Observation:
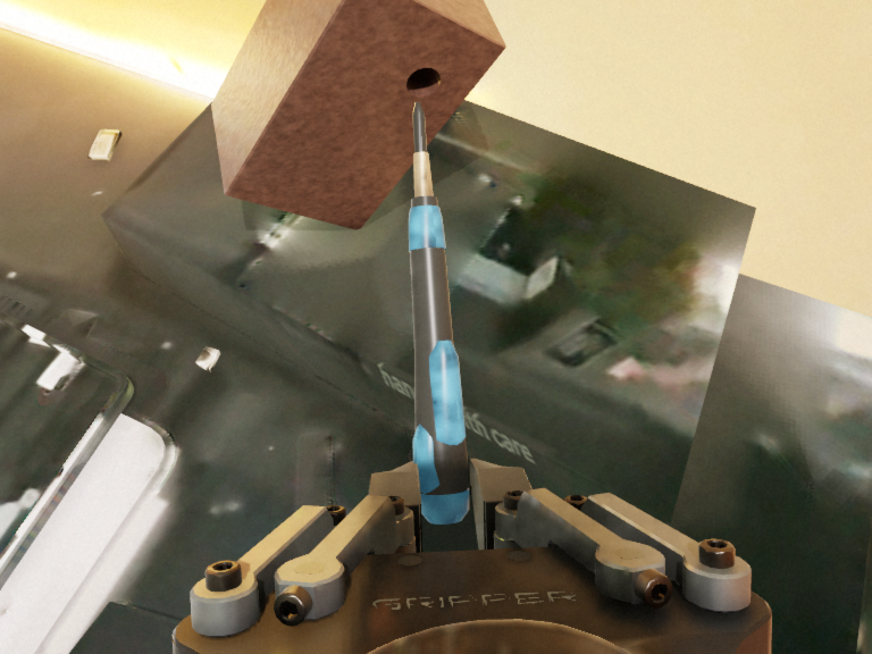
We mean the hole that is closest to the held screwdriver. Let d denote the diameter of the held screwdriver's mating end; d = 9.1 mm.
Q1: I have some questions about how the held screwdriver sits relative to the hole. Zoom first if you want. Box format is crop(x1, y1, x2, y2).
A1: crop(290, 0, 500, 210)
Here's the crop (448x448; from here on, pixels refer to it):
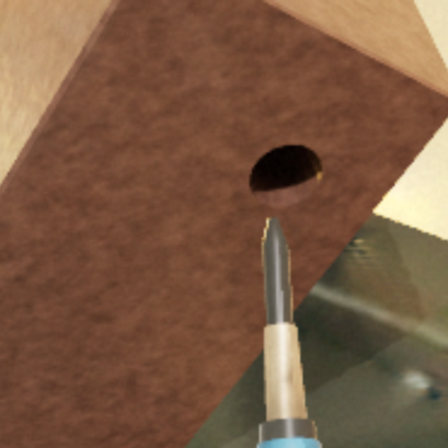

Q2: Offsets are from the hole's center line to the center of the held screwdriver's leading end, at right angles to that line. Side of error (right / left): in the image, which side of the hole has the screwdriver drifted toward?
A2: Left

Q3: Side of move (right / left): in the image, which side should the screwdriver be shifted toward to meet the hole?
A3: Right

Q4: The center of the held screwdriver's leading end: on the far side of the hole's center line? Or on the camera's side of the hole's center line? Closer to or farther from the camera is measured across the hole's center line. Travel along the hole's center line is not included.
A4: Camera's side

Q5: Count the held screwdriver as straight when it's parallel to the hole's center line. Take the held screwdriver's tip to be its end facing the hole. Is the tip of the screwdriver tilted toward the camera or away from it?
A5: toward

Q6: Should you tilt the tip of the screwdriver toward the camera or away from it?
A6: away
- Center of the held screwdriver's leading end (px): (273, 219)
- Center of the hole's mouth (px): (286, 176)
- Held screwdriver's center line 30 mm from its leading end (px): (286, 424)
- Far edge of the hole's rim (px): (296, 204)
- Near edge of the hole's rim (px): (275, 147)
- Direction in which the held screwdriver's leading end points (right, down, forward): [-0.07, -1.00, 0.05]
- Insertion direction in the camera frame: [-0.25, -0.82, 0.52]
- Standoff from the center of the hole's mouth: 16.2 mm
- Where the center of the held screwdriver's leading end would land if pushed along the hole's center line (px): (247, 148)
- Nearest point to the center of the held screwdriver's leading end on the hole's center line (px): (312, 246)
